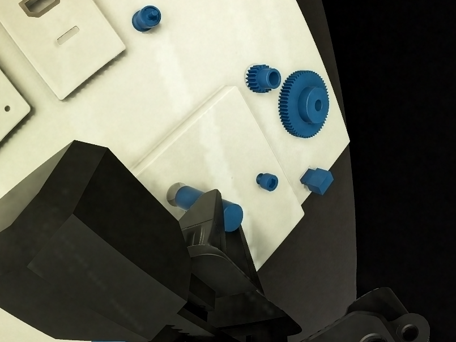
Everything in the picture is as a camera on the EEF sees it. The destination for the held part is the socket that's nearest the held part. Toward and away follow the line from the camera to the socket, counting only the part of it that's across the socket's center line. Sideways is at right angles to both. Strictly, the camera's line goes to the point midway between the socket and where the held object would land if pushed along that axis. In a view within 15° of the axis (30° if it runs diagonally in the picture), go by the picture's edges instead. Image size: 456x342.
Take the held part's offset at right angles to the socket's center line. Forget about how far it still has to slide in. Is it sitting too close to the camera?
No

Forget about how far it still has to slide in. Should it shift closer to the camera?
Yes

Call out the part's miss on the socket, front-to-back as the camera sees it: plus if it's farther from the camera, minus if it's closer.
+3 mm

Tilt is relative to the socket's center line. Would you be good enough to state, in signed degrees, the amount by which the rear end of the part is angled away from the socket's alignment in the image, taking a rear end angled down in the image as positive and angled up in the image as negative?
-5°

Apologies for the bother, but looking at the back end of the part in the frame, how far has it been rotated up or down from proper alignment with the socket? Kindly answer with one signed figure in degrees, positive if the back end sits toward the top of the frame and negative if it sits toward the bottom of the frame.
+5°
